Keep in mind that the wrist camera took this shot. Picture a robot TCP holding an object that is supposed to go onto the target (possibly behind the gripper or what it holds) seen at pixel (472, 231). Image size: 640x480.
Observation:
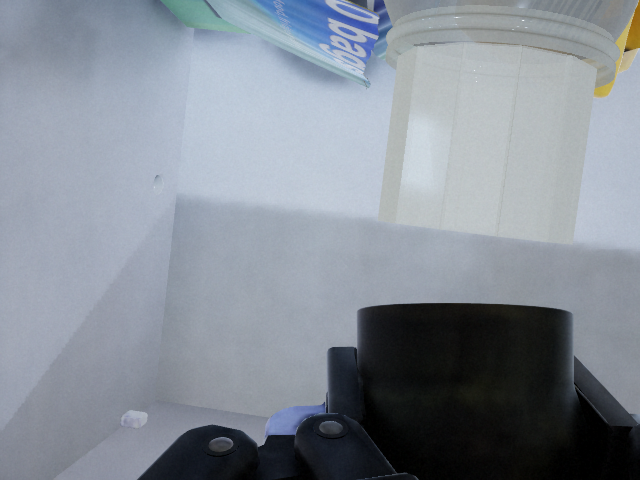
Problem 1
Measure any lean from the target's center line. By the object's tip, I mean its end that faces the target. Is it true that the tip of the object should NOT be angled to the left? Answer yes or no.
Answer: yes
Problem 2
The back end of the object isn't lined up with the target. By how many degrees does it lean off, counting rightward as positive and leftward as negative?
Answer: +8°
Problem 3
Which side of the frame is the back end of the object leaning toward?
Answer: Right
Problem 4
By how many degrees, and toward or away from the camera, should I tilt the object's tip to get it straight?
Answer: 12 degrees, toward the camera.
